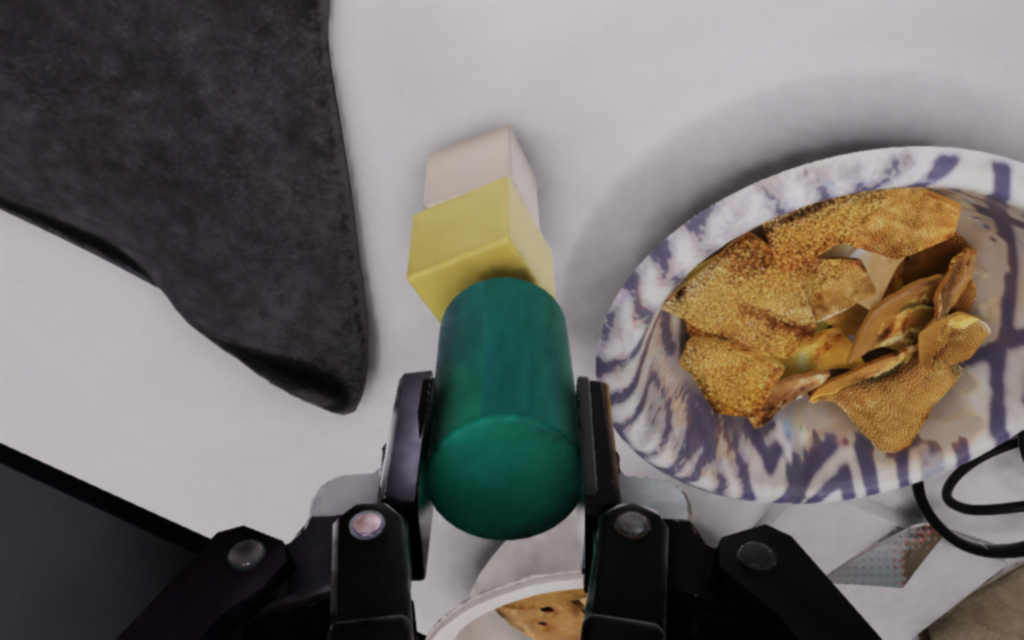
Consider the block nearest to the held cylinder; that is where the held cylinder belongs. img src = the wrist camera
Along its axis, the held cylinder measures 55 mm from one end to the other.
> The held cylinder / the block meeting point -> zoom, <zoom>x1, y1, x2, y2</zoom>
<zoom>160, 30, 770, 640</zoom>
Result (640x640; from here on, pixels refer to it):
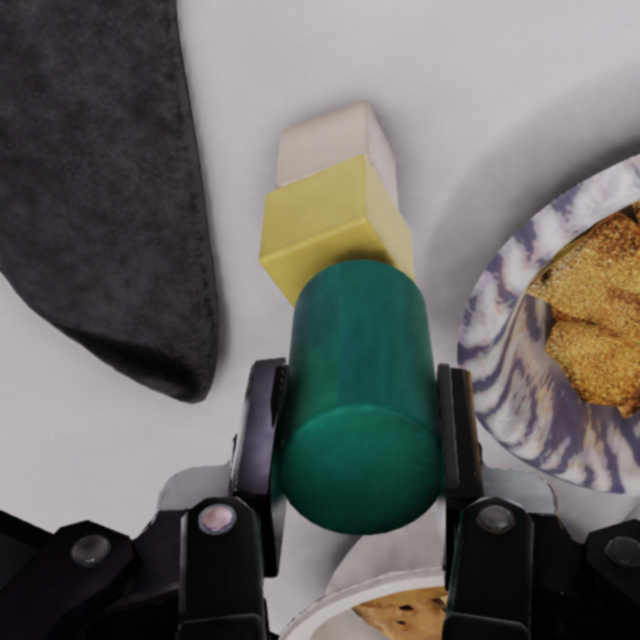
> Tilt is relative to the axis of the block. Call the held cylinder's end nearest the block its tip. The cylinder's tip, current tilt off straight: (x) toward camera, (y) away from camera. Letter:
y
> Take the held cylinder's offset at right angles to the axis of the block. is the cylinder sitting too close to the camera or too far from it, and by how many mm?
too close to the camera, 4.6 mm
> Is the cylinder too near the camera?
Yes
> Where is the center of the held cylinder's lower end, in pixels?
[360, 317]
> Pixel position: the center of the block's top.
[338, 281]
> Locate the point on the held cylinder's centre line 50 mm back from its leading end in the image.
[358, 451]
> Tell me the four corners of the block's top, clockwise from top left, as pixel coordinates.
[256, 259], [366, 218], [417, 302], [313, 337]
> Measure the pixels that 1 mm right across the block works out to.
4.1
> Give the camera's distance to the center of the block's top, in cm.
23.8 cm
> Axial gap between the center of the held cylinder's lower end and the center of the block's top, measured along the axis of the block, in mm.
17.1 mm
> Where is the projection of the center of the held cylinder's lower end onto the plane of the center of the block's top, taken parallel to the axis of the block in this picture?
[361, 268]
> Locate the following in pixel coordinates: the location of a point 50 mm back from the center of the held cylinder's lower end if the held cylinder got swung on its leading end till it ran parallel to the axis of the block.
[355, 497]
